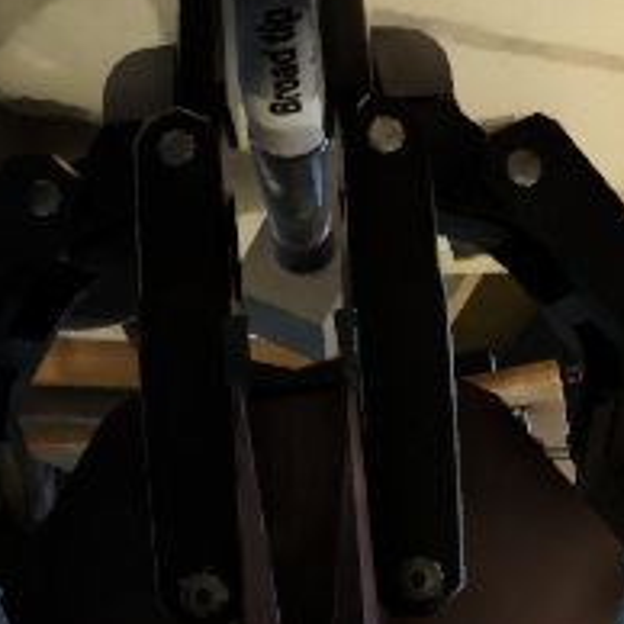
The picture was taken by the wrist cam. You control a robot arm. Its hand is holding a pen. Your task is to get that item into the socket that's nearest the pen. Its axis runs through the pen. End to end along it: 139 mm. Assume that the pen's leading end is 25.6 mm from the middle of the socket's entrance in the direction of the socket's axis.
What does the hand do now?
Tilt the pen's rear end 3° to the far side, pivoting on its leading end. Shift the pen 8 mm to the far side. Then slide it straight in.
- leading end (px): [300, 225]
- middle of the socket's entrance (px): [303, 244]
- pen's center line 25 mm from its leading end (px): [295, 181]
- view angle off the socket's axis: 28°
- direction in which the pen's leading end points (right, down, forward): [0.07, 0.57, 0.82]
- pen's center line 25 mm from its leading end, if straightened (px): [294, 176]
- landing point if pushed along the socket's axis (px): [306, 267]
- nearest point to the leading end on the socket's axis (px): [298, 201]
